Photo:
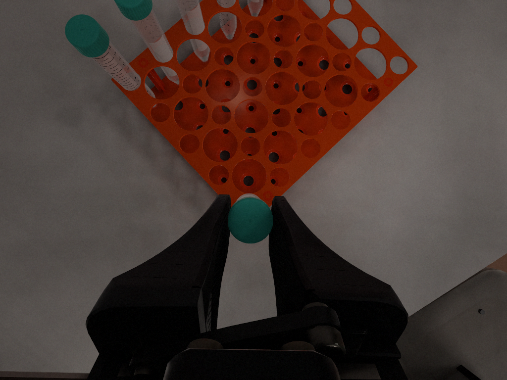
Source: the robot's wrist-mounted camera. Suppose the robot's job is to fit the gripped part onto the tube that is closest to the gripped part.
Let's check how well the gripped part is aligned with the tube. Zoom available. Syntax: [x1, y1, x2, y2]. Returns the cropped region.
[200, 180, 300, 280]
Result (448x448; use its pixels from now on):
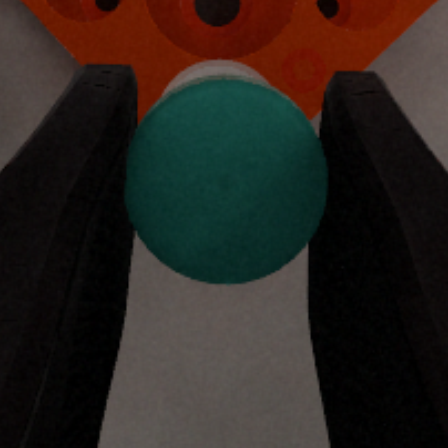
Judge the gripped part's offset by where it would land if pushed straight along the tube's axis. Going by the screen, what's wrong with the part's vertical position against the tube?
It's low
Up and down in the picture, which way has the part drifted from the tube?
Down
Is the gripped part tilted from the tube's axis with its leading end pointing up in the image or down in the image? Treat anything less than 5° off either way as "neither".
neither
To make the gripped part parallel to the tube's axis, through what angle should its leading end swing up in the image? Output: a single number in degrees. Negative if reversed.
-1
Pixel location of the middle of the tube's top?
(219, 123)
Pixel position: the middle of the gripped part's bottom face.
(224, 173)
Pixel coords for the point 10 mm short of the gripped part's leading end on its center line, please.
(225, 182)
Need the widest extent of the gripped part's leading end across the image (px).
199
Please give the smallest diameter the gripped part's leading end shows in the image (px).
197
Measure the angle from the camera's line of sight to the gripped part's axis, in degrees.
5
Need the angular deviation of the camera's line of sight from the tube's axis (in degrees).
2
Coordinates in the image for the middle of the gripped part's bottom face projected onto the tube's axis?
(222, 130)
